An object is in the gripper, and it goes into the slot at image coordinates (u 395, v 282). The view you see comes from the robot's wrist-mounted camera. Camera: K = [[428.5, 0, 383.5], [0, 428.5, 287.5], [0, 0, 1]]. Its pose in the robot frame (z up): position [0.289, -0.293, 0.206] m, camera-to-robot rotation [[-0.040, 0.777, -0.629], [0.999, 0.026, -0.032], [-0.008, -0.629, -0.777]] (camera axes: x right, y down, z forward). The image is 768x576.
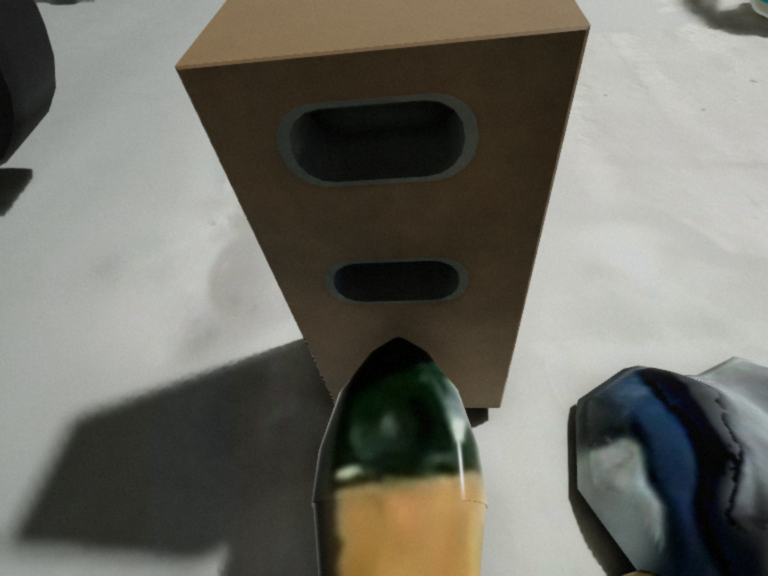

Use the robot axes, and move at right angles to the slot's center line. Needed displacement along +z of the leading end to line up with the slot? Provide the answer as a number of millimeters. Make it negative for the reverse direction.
20.0
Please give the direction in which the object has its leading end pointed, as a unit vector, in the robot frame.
[-1.00, -0.02, 0.01]
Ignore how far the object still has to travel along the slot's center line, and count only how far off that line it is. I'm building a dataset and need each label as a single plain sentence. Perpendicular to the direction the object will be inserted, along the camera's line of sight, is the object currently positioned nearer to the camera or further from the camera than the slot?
It is positioned further from the camera.
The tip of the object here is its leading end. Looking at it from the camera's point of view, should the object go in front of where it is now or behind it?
front
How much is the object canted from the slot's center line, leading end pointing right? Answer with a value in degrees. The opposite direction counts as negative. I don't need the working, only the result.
-1
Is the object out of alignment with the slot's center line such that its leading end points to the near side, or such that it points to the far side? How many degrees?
near side, 1°
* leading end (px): [398, 341]
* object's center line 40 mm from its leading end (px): [398, 500]
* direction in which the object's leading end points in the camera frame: [0.02, -0.79, 0.62]
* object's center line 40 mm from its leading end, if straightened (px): [393, 500]
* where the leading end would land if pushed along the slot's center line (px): [399, 328]
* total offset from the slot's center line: 20.0 mm
